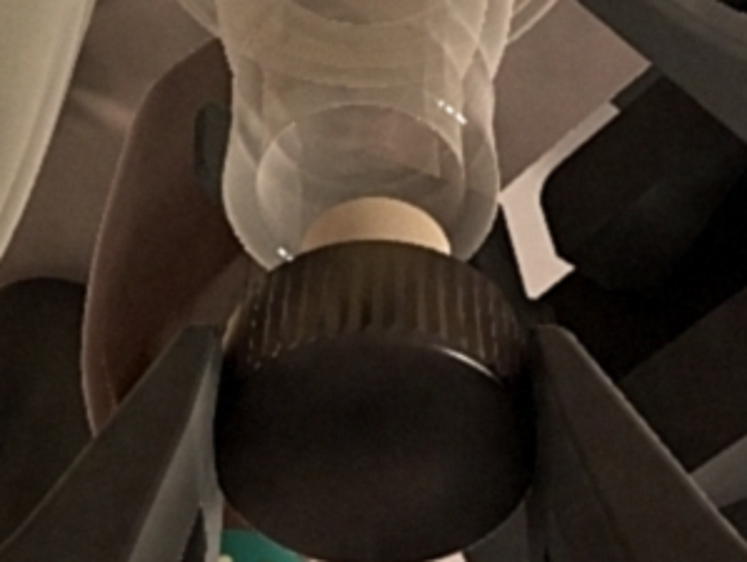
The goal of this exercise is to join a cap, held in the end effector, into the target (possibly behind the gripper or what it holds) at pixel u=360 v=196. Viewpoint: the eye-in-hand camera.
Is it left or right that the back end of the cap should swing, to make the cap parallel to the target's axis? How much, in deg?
0°
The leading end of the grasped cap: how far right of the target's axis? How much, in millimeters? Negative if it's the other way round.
2
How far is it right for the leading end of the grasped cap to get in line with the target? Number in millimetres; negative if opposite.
-2
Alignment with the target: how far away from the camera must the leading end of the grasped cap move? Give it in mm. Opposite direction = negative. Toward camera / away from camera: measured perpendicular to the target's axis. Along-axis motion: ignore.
-2
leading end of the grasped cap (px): (375, 251)
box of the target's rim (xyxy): [255, 107, 466, 278]
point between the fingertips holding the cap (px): (374, 376)
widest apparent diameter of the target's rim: 212 px
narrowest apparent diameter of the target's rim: 170 px
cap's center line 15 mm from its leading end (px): (374, 356)
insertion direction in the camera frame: [0.01, -0.47, 0.88]
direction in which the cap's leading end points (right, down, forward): [0.01, -0.46, 0.89]
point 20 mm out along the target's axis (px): (358, 328)
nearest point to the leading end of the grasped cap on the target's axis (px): (360, 238)
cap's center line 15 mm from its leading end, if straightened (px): (375, 357)
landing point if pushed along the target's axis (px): (375, 210)
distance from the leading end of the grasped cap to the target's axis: 2 mm
